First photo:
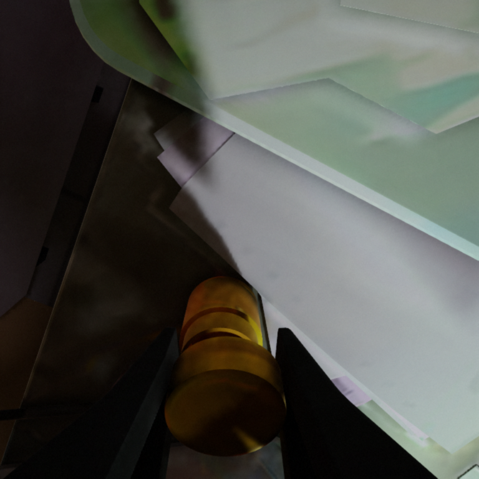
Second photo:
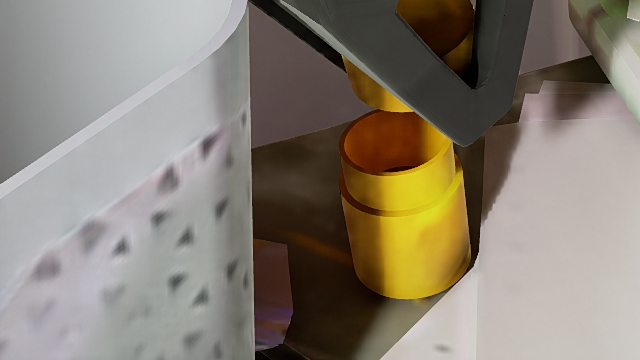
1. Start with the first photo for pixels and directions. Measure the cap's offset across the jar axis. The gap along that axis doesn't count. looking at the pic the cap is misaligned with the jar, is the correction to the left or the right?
to the left
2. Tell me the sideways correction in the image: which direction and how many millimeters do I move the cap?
Left, 1.9 mm
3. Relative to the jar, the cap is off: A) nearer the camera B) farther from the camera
A
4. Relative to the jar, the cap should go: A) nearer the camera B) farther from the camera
B
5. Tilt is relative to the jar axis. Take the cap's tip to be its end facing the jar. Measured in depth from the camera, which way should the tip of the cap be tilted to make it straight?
Away from the camera
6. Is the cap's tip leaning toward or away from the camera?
It's leaning toward the camera.
